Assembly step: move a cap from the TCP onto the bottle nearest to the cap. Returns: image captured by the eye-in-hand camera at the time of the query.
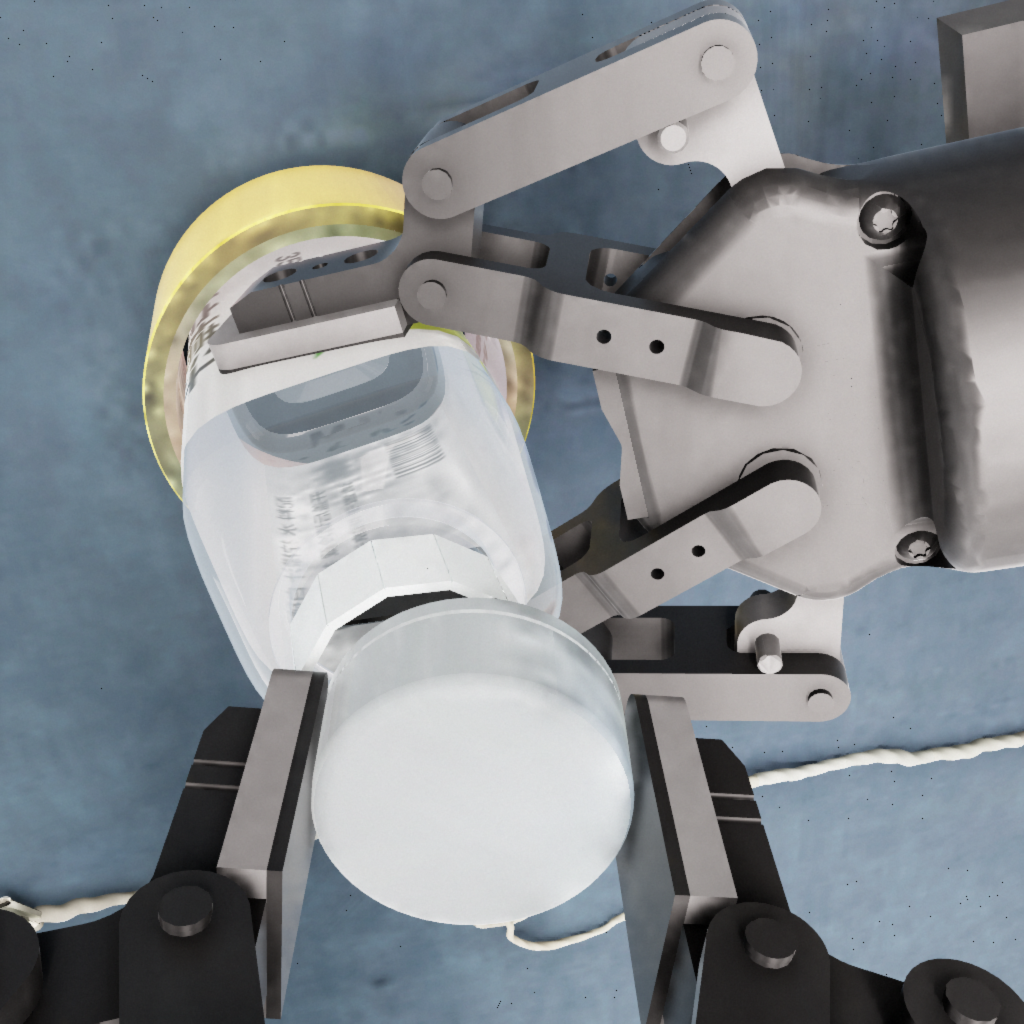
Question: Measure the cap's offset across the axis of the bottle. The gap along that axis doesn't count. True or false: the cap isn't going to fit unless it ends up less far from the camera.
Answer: True
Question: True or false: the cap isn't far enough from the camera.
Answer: False
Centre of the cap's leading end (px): (473, 721)
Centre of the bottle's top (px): (422, 691)
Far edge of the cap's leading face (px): (506, 830)
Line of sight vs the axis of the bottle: 34.6 deg
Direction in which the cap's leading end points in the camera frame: [-0.03, -0.48, 0.88]
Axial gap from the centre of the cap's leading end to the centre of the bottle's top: 5.9 mm
